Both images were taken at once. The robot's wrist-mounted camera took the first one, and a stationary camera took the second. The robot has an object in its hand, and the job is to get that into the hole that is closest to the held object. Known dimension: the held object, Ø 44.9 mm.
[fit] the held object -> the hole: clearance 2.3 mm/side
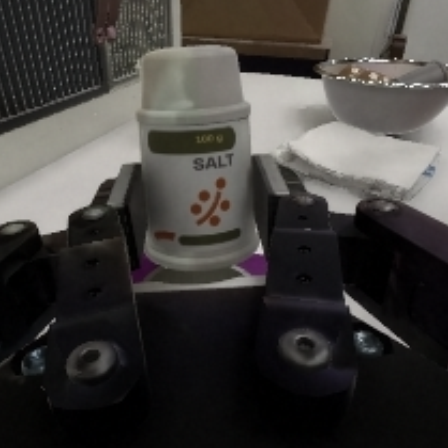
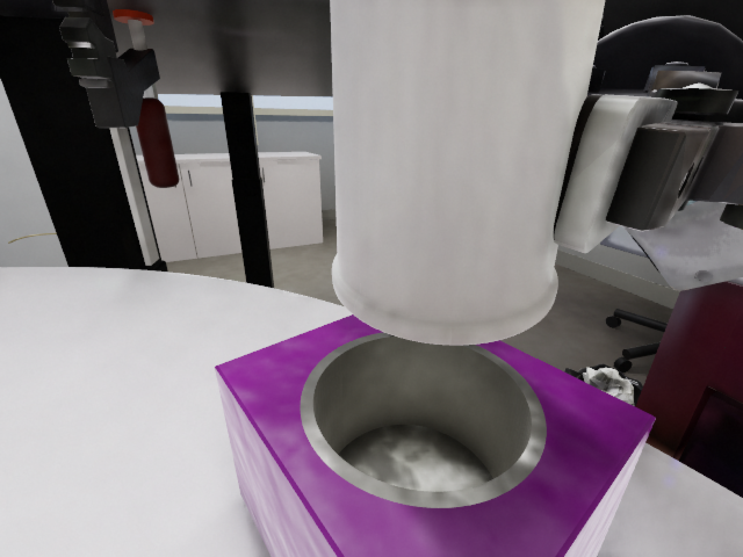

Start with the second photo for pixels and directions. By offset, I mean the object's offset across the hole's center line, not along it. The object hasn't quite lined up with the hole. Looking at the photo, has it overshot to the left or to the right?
It has overshot to the right.
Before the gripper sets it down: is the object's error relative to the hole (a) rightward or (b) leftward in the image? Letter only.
a
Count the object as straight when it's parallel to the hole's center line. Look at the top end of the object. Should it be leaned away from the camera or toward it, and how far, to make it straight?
Away from the camera, 10 degrees
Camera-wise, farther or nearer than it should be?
Farther
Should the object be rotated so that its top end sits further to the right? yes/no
yes
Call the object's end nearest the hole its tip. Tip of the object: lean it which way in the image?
Left
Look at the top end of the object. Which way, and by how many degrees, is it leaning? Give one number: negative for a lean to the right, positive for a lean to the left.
+2°
